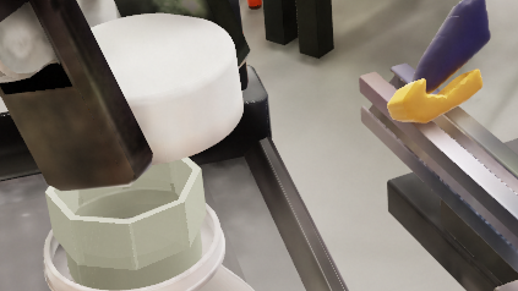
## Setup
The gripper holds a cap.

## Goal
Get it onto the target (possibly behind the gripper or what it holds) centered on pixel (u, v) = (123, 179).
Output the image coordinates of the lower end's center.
(152, 116)
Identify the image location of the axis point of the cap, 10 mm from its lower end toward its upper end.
(145, 70)
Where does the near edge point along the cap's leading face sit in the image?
(161, 165)
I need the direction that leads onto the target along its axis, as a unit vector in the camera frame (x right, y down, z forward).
[0.09, 0.87, 0.48]
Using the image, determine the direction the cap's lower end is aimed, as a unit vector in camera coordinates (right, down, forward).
[0.10, 0.86, 0.50]
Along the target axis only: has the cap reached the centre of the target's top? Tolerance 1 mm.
No
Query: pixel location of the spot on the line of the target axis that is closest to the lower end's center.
(116, 141)
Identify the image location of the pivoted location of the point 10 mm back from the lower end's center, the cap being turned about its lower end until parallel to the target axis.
(145, 70)
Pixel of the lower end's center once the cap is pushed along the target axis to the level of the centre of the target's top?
(158, 154)
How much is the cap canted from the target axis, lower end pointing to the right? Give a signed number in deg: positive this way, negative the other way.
+0.6
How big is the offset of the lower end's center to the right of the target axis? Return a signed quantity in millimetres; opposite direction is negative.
+7.2
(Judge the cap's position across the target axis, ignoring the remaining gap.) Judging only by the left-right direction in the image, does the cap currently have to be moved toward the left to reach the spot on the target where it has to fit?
Yes
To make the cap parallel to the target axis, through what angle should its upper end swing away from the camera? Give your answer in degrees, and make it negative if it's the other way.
+1.1
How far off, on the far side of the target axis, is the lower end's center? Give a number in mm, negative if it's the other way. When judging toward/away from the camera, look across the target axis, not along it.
+7.0
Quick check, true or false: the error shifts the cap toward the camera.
False
